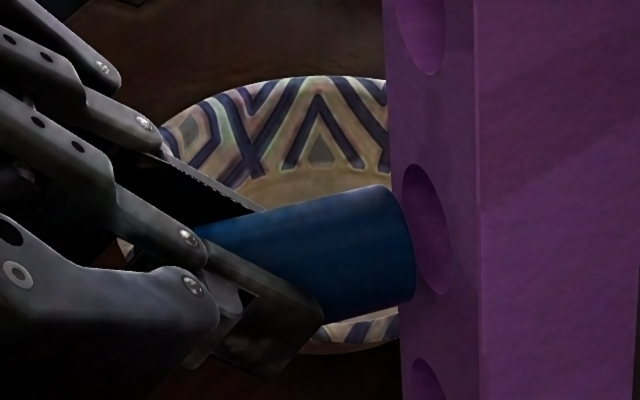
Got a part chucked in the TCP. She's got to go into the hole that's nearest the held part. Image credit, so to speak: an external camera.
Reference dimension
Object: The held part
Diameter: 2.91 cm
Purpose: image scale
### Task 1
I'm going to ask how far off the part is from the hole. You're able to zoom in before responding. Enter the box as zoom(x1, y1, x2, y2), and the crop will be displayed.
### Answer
zoom(270, 140, 530, 400)
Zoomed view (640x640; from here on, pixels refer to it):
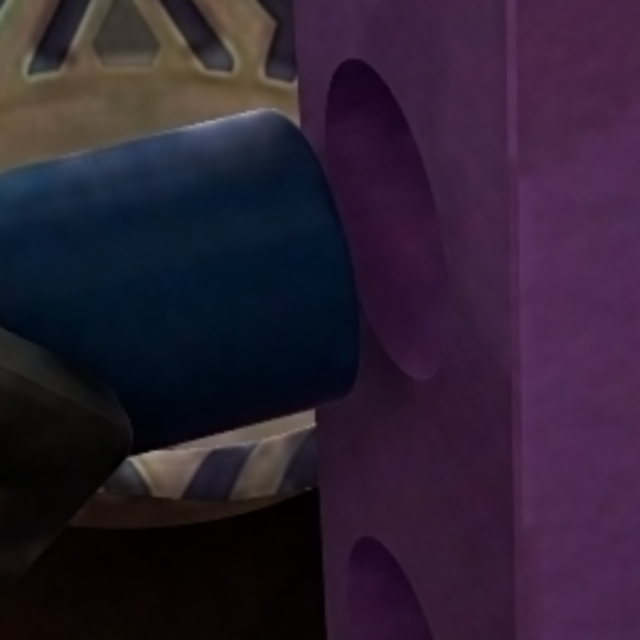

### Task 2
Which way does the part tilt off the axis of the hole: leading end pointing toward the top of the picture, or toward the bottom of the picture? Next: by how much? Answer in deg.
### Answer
up, 1°

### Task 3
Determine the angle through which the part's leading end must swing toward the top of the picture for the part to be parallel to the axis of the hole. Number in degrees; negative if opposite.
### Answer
-1

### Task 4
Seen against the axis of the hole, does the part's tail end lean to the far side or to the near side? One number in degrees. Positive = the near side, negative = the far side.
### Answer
0

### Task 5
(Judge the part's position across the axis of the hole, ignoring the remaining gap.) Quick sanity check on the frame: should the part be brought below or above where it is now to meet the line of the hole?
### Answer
Above

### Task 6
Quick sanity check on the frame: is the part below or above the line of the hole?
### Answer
Below

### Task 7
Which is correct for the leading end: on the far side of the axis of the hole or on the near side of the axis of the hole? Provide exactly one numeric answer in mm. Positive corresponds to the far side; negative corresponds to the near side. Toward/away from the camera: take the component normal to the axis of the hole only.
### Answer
+4.5

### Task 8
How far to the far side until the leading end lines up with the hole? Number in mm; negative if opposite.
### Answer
-4.5
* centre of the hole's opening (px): (384, 219)
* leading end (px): (308, 253)
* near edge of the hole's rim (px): (436, 207)
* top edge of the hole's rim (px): (346, 59)
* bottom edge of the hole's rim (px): (422, 380)
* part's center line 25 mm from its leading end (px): (61, 314)
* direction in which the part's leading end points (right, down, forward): [0.95, -0.22, 0.23]
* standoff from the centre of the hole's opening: 6.8 mm
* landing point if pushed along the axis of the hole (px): (374, 238)
